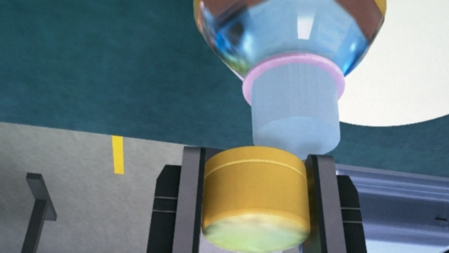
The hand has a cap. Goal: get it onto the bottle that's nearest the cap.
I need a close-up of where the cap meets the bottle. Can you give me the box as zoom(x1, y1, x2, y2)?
zoom(150, 3, 400, 253)
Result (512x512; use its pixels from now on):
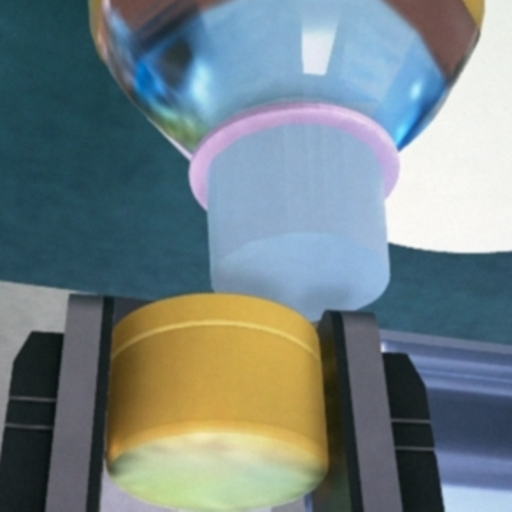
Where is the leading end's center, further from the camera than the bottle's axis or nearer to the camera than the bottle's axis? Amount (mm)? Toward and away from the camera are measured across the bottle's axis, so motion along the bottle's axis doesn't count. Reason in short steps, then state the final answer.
Leading end at [213, 346], bottle at [299, 281]
Gap along the axis ≈ 8.8 mm
Pushed straight on, it lands at [213, 296]
Its miss has a component of 13.7 px further from the camera
Scale that way ≈ 3.24 px/mm
Offset = 13.7 / 3.24 = 4.2 mm
Answer: 4.2 mm further
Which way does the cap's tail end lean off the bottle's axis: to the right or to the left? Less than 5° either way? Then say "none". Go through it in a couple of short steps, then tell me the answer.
Leading end at [213, 346]
20 mm back along its center line: [215, 471]
If it were straight, that would be at [212, 472]
The difference has a component of 2.8 px to the right
At about 7.06 px/mm, that's 2.8 / 7.06 = 0.4 mm
Its tail end leans asin(0.4 / 20) = 1° that way, so its leading end points to the left
Answer: none
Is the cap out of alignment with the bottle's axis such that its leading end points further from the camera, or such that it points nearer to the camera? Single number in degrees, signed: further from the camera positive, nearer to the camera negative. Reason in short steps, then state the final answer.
If it were straight, the cap would be seen about 63° from end-on
It's seen about 62° from end-on
Its tail end leans 63 - 62 = 1° nearer to the camera, so its leading end points further from the camera
Answer: 1
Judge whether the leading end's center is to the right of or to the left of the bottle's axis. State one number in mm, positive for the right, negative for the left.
-13.3
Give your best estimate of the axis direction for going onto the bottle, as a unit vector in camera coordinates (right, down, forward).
[0.04, -0.84, 0.53]
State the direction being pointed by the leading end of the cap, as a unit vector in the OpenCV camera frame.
[0.02, -0.83, 0.56]
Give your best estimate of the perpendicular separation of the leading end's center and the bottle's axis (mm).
14.0
